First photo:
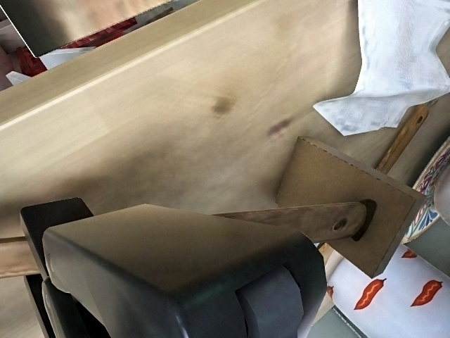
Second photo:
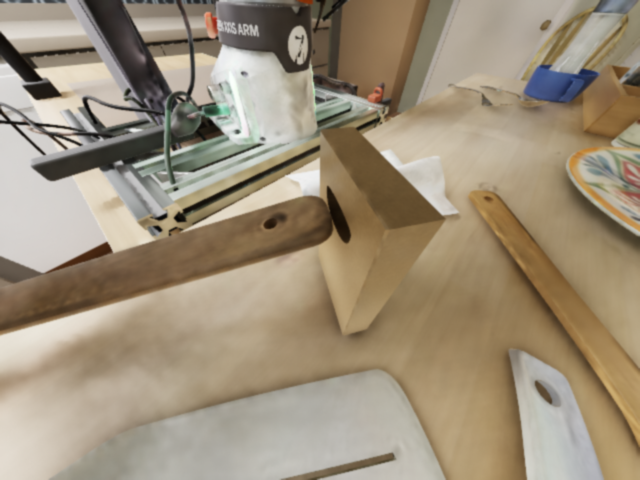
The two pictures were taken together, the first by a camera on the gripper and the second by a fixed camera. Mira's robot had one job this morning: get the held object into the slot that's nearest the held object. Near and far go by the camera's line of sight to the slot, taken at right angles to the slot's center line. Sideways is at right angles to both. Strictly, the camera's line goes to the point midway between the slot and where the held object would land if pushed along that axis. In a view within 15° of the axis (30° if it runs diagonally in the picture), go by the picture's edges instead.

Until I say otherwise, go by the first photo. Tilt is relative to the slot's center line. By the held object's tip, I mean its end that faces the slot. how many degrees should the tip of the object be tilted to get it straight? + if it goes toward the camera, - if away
-6.4°

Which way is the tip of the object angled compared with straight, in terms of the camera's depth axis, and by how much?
Toward the camera, 6.4°

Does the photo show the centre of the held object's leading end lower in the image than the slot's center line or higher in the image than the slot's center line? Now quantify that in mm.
Higher, 0.4 mm
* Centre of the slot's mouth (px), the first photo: (359, 218)
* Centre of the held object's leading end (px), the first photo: (358, 218)
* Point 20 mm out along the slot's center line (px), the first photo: (342, 223)
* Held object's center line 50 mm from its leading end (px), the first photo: (300, 224)
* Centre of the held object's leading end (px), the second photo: (329, 215)
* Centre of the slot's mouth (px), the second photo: (336, 215)
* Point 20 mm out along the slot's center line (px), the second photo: (290, 223)
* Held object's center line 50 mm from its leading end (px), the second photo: (215, 249)
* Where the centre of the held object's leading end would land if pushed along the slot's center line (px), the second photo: (336, 214)
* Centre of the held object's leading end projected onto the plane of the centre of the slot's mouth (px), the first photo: (360, 217)
